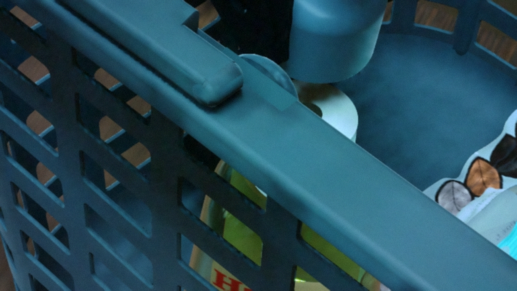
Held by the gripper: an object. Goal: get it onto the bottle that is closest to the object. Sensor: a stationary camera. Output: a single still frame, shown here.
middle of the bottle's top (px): (308, 113)
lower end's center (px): (312, 33)
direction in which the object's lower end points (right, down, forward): [-0.15, 0.58, 0.80]
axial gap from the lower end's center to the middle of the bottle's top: 0.0191 m
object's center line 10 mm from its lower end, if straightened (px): (316, 6)
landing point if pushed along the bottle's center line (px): (305, 83)

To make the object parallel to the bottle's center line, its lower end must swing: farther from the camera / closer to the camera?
closer

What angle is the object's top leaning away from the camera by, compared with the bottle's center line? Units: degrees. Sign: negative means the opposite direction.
-5

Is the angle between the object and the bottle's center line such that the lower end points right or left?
left

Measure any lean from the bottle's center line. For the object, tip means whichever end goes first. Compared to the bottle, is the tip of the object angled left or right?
Left.

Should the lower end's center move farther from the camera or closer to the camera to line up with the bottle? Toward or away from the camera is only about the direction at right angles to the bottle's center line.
closer
